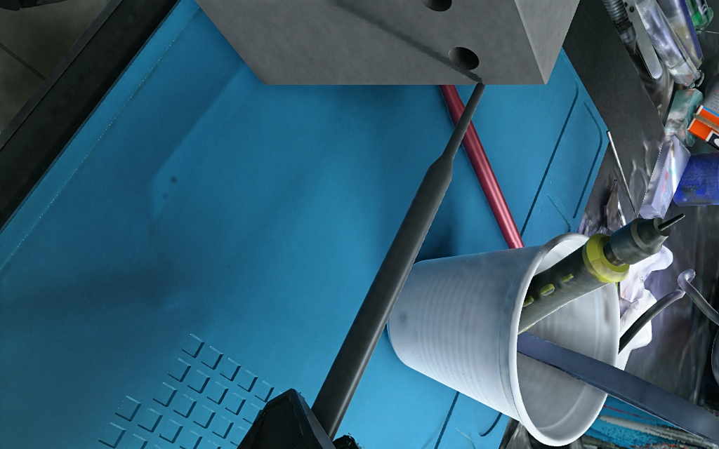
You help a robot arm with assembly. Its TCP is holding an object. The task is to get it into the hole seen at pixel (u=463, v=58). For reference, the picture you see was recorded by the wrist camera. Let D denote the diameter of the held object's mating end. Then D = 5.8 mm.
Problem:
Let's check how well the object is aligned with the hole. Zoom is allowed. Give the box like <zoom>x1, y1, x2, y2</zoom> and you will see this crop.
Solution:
<zoom>390, 30, 570, 210</zoom>
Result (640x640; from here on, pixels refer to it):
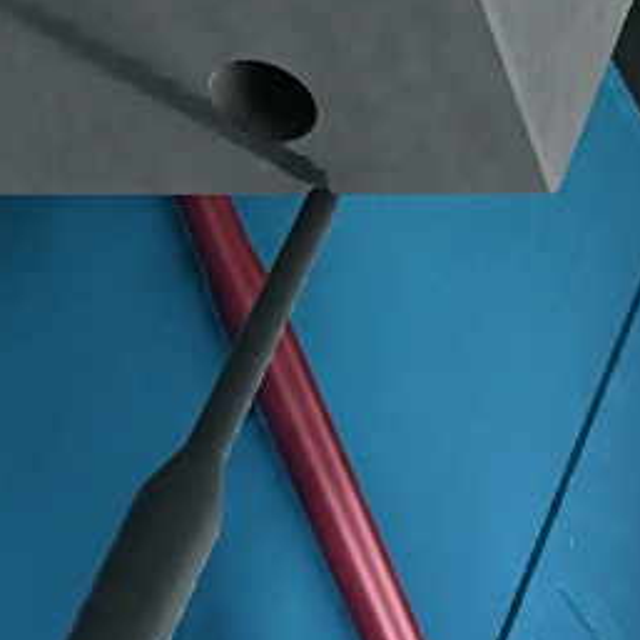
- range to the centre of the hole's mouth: 17.0 cm
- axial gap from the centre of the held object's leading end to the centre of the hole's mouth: 1.7 mm
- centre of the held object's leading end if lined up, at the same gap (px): (253, 120)
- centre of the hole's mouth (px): (262, 101)
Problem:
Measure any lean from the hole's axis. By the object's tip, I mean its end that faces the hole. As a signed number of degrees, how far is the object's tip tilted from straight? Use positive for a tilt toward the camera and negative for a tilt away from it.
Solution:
-14°
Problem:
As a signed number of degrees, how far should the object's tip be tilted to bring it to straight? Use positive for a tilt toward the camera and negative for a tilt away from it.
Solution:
+14°
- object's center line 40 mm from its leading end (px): (141, 588)
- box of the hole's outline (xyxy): [208, 59, 317, 141]
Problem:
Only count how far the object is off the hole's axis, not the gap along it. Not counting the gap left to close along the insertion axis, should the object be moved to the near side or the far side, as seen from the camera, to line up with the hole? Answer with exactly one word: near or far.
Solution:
near
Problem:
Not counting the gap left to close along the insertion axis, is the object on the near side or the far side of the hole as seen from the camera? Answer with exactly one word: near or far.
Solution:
far
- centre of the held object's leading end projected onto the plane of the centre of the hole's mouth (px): (330, 182)
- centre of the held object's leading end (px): (322, 201)
